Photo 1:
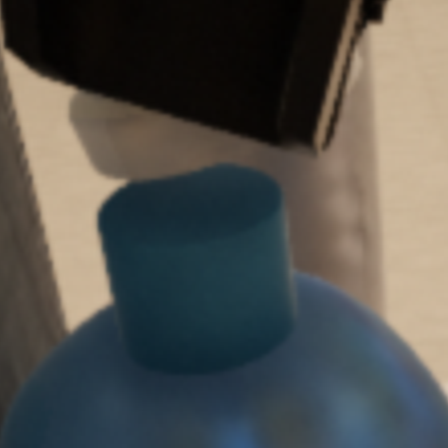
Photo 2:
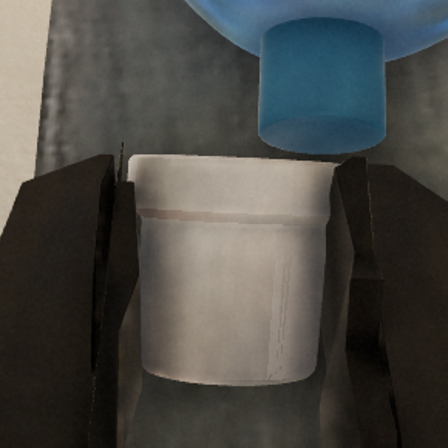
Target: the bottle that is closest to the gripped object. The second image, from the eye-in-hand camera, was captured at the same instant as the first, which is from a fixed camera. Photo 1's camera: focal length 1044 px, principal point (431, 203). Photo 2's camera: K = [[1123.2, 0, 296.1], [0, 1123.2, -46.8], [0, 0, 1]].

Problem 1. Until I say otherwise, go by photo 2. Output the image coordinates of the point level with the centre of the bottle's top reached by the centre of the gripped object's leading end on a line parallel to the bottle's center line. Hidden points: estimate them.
(240, 129)

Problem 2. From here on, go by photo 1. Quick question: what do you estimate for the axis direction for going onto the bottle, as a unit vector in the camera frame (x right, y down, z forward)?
[0.03, 0.89, 0.46]

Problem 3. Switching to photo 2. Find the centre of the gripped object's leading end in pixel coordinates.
(238, 159)

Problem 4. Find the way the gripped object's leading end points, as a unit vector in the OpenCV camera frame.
[0.04, -0.98, 0.20]

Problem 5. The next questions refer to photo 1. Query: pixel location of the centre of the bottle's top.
(190, 200)

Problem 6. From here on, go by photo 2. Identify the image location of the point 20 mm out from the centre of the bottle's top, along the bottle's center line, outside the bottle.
(320, 308)

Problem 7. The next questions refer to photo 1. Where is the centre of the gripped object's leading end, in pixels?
(229, 113)

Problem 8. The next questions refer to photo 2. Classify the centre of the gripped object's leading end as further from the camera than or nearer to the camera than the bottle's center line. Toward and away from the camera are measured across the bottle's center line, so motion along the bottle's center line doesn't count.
nearer

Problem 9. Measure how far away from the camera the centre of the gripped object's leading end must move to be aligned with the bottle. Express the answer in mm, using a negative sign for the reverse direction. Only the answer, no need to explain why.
2.0

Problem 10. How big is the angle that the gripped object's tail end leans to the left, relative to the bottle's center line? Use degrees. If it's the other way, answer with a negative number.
1

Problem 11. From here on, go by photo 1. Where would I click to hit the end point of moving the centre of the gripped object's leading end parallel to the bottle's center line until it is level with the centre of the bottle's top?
(234, 150)

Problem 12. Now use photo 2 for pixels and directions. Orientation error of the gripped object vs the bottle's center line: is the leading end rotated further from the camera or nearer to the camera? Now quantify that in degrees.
nearer, 15°

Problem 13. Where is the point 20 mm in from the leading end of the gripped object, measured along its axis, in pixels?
(229, 338)

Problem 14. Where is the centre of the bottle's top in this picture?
(321, 136)

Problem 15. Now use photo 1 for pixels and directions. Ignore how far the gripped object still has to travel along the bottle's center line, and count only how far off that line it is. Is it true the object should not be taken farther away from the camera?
Yes

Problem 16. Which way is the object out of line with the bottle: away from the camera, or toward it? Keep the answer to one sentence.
It is out of line away from the camera.

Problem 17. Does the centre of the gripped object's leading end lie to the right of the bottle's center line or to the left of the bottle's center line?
right
